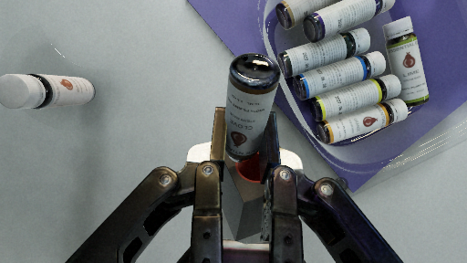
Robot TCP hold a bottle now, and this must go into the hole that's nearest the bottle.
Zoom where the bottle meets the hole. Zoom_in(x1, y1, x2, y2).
zoom_in(140, 30, 340, 230)
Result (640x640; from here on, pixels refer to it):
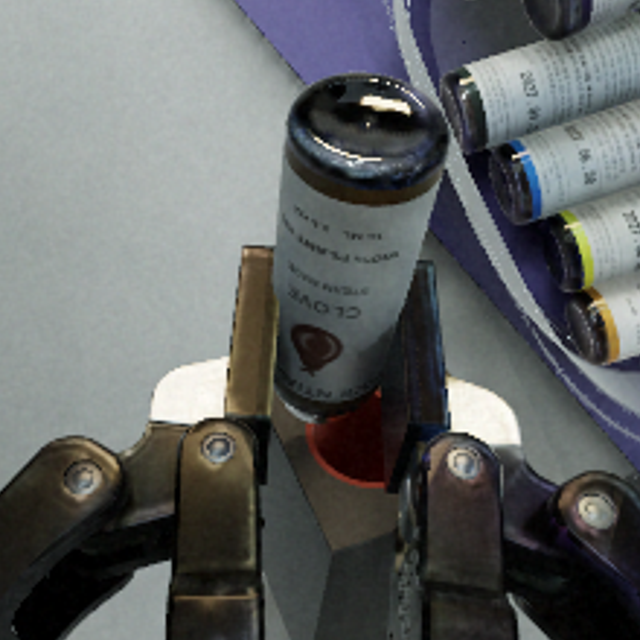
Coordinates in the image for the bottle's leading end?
(319, 391)
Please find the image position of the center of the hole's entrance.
(367, 435)
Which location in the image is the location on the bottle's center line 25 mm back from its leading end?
(333, 316)
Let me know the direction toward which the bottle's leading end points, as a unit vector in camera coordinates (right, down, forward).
[-0.08, 0.61, 0.78]
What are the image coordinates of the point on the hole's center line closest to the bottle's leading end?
(376, 394)
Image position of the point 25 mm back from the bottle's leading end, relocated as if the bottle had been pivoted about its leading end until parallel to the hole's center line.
(332, 303)
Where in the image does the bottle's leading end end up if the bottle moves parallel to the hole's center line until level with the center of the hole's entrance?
(313, 432)
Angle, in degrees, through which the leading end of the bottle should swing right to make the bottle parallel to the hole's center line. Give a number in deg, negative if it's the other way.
1.5
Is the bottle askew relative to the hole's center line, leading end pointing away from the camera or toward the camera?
Away
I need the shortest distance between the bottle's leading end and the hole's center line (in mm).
12 mm
